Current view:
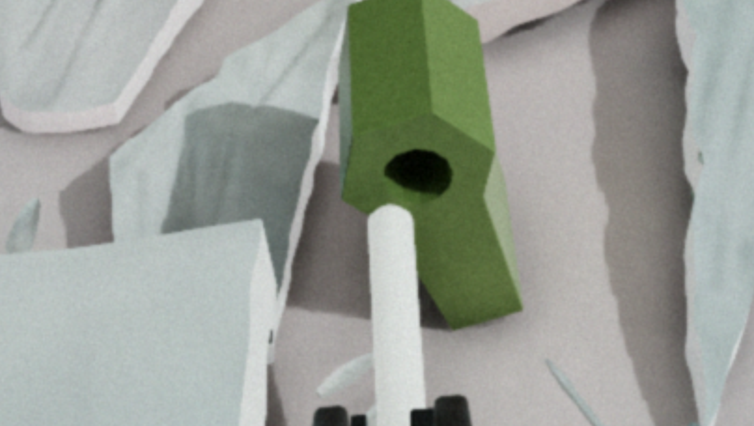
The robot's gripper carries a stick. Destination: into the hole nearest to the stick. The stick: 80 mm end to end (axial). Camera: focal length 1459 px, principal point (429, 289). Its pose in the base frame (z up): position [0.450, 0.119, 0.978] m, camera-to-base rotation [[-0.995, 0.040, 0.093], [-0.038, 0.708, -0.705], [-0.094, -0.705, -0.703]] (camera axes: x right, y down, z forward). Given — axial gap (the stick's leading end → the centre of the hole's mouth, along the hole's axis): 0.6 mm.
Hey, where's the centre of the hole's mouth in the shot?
(417, 176)
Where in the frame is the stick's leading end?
(389, 211)
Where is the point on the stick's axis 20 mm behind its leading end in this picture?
(396, 322)
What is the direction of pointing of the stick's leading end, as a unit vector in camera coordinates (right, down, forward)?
[-0.06, -0.84, 0.53]
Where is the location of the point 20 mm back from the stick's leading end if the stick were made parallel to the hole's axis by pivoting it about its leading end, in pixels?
(394, 303)
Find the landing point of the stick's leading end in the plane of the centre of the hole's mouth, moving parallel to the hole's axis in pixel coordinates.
(389, 209)
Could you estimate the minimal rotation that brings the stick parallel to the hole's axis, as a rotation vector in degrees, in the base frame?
[13, 1, 1]
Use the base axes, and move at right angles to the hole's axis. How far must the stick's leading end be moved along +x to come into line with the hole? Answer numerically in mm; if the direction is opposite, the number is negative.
-5
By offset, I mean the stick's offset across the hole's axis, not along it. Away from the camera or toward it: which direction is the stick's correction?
Toward the camera.
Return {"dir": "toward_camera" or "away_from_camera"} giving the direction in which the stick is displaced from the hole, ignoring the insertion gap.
{"dir": "away_from_camera"}
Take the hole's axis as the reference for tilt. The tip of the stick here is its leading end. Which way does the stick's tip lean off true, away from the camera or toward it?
Toward
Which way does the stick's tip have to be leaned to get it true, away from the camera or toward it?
Away
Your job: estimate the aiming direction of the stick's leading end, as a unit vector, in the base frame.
[0.08, -0.97, 0.23]
